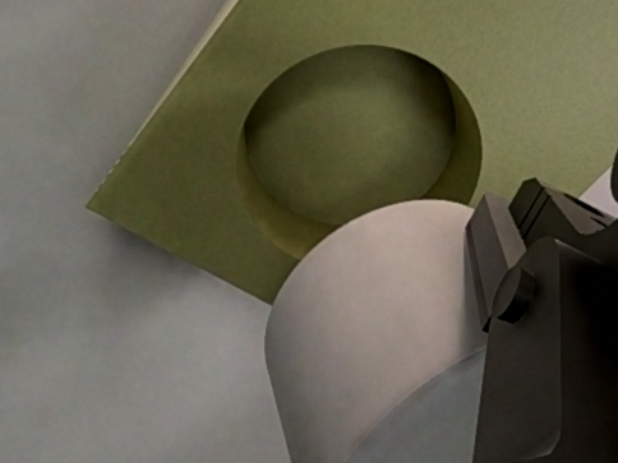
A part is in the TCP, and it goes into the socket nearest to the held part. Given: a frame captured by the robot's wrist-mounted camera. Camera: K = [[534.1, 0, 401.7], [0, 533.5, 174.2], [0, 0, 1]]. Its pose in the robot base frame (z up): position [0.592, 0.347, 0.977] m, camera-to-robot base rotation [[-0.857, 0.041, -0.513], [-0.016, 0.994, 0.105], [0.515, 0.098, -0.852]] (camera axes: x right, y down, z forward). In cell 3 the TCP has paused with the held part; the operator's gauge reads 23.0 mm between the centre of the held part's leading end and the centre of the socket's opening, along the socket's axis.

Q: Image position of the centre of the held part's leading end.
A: [398, 315]

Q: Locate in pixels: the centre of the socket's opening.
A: [364, 168]

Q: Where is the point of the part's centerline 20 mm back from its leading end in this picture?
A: [442, 389]

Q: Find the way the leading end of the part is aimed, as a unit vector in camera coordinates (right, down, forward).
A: [-0.39, -0.42, 0.82]

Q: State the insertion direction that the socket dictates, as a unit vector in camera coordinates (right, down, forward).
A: [-0.19, -0.42, 0.89]

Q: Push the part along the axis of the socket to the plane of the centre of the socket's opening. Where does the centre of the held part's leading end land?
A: [381, 253]

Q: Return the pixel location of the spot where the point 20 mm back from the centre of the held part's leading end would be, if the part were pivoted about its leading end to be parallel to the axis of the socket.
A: [419, 392]

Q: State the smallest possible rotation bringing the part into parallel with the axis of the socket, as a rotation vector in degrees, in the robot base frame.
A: [-1, 12, -4]

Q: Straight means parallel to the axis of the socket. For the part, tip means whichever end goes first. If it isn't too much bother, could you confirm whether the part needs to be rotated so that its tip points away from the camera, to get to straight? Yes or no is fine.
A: Yes

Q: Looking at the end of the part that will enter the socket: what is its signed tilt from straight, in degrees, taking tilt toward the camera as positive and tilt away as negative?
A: 4°

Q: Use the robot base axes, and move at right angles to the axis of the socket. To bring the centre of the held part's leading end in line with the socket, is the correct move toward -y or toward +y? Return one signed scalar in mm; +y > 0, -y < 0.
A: -21.2

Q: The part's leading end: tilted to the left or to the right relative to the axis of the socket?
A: left

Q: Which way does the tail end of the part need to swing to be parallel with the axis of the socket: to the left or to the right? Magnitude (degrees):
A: 12° left

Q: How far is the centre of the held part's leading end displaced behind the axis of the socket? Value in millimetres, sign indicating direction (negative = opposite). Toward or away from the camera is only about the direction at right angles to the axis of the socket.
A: 22.9

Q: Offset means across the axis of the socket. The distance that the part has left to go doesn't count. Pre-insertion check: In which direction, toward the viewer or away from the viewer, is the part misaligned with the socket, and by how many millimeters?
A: Away from the viewer, 22.9 mm

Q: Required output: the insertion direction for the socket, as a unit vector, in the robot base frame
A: [-0.31, -0.32, -0.89]

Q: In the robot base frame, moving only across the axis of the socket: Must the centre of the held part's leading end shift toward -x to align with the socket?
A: no
